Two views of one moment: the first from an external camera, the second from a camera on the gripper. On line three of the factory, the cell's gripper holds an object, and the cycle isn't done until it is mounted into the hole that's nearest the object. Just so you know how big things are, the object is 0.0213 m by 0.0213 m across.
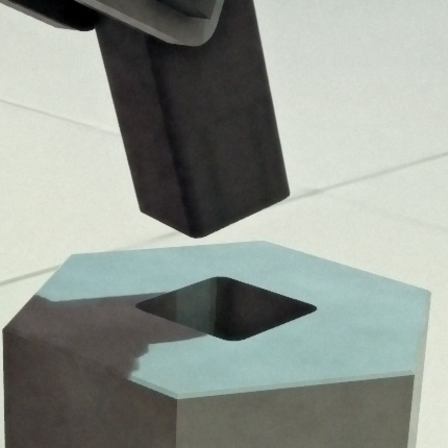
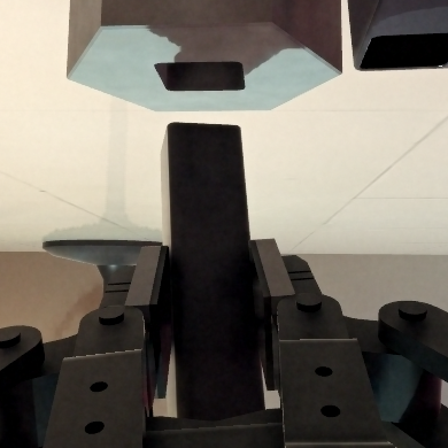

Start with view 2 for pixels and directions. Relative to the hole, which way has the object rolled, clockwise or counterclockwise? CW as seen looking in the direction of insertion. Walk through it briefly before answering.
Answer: Across its leading end, its midline runs from [163, 139] to [234, 142]
Matched to the hole, that would run from [163, 144] to [235, 137]
So it's rolled about 16° clockwise
Answer: clockwise

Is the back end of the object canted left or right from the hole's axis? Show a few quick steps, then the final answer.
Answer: Leading end at [199, 141]
50 mm back along its center line: [208, 308]
If it were straight, that would be at [196, 313]
The difference has a component of 11.6 px right
At about 3.66 px/mm, that's 11.6 / 3.66 = 3.2 mm
Its back end leans asin(3.2 / 50) = 4° that way, so its leading end points left
Answer: right

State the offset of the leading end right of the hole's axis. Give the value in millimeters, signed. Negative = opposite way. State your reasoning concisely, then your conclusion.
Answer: Leading end at [199, 141], hole at [201, 77]
Gap along the axis ≈ 21.2 mm
Pushed straight in, it lands at [200, 72]
Its miss has a component of 1.6 px left
Scale that way ≈ 3.3 px/mm
Offset = 1.6 / 3.3 = 0.5 mm
Answer: -0.5

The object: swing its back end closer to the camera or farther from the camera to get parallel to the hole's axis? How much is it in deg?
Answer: 15° farther

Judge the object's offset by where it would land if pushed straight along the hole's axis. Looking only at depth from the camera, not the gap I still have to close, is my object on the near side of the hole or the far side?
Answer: It's on the near side.

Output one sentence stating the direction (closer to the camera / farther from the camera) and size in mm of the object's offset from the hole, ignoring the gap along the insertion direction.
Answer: The object is 4.6 mm closer to the camera.
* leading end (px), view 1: [214, 203]
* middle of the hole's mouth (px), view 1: [226, 307]
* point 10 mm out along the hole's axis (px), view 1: [228, 256]
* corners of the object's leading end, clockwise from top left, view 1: [135, 210], [230, 168], [295, 195], [196, 241]
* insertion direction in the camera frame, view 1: [-0.03, 0.91, 0.41]
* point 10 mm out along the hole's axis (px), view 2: [201, 108]
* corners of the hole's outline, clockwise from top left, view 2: [152, 62], [242, 61], [245, 90], [167, 91]
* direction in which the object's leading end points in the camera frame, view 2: [-0.06, -0.92, 0.39]
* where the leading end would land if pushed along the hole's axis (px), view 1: [210, 313]
